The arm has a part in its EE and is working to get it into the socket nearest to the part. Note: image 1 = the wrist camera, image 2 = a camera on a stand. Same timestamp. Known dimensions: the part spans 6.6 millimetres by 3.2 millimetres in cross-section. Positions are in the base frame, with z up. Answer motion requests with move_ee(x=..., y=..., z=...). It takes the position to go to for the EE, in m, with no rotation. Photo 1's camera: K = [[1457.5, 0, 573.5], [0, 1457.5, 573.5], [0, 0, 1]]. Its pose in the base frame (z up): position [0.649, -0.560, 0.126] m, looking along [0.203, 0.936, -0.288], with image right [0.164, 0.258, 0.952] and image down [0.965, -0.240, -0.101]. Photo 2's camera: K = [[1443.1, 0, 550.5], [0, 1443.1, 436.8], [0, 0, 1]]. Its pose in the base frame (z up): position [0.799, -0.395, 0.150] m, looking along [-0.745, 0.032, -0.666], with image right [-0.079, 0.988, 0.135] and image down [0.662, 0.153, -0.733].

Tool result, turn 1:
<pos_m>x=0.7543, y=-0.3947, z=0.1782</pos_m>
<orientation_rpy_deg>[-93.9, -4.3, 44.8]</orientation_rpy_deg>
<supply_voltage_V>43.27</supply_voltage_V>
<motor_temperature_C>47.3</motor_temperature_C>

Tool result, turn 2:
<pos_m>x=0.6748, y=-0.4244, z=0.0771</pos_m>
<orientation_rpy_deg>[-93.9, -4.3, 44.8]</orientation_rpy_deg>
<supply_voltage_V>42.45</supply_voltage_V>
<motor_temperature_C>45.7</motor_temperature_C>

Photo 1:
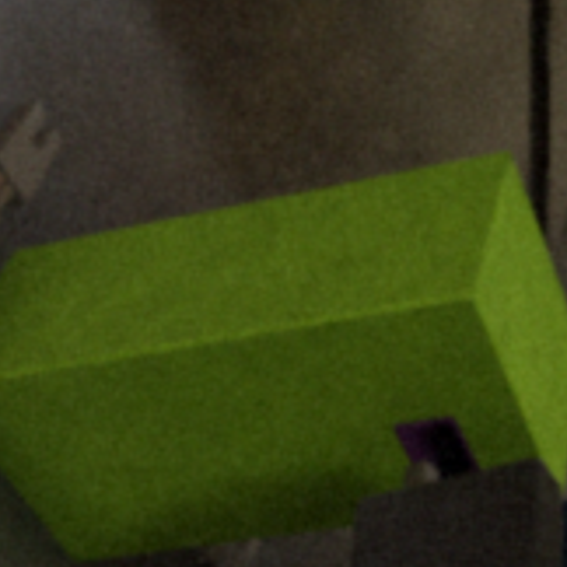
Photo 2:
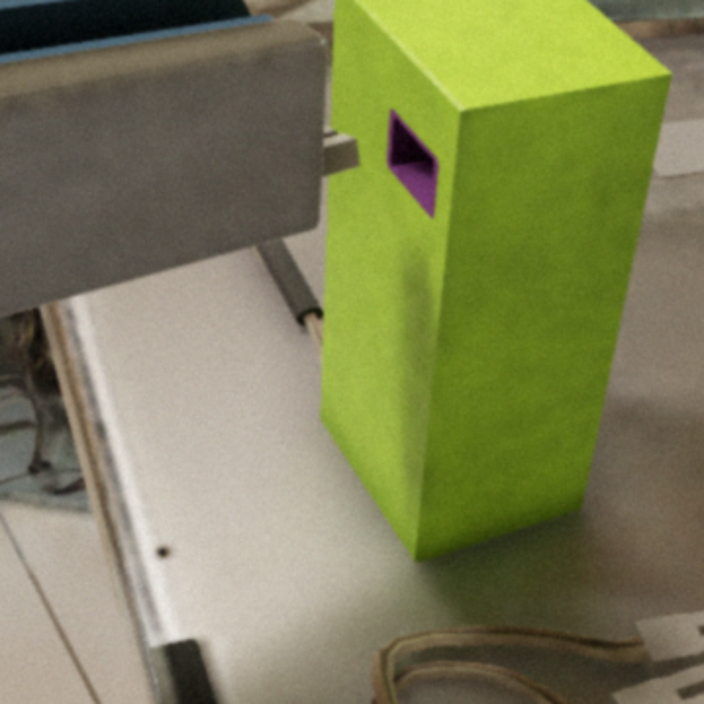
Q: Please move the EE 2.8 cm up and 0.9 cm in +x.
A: move_ee(x=0.6838, y=-0.4244, z=0.1051)
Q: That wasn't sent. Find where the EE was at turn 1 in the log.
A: x=0.7543, y=-0.3947, z=0.1782
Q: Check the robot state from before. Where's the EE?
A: x=0.6748, y=-0.4244, z=0.0771
